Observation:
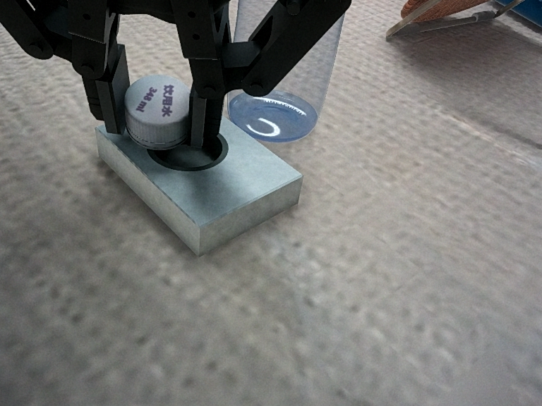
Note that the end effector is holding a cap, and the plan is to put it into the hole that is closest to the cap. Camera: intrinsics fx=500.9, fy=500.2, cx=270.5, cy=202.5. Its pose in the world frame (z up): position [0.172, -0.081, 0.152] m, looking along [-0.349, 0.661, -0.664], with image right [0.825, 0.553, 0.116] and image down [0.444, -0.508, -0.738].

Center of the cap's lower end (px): (159,123)
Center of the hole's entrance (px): (188,146)
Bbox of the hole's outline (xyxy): [152, 126, 222, 167]
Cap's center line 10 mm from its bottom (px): (158,110)
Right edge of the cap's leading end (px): (193,123)
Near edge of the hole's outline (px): (189,167)
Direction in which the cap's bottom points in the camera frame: [-0.15, 0.48, 0.86]
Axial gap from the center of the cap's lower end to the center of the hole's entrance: 7.8 mm
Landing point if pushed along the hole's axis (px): (160,137)
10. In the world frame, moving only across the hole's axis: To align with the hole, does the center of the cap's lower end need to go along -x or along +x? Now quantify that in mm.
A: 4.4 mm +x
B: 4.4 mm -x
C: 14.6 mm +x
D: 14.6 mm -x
C
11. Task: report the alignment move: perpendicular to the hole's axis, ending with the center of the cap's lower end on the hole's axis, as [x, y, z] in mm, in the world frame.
[14.6, 3.5, 0.0]
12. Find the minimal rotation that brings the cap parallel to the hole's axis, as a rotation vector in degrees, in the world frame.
[-14, -12, 0]
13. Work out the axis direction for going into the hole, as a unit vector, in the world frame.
[0.00, 0.00, -1.00]
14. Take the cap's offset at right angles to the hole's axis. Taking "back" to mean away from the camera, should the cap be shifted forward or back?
forward
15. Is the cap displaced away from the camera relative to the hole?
Yes
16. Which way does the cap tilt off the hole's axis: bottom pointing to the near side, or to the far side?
Far side
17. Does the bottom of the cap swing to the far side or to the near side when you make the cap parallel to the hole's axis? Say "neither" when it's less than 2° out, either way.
Near side
